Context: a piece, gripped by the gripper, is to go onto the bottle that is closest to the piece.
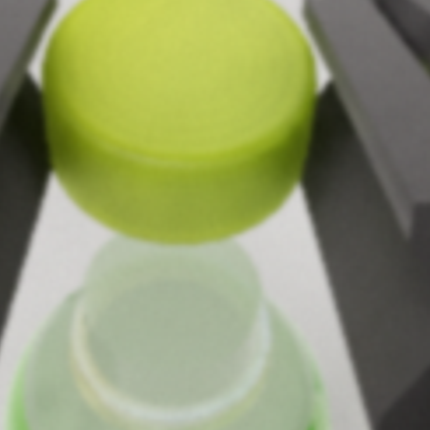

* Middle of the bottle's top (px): (172, 291)
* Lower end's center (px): (178, 138)
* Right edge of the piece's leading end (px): (307, 143)
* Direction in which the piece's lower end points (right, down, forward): [-0.06, 0.52, 0.85]
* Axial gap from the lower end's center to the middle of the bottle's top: 30.0 mm
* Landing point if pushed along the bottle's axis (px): (174, 273)
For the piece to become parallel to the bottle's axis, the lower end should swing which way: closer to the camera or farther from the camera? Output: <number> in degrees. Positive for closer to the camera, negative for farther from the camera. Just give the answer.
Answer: 0
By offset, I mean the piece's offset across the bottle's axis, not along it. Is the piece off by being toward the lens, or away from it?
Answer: Away from the lens, 2.9 mm.
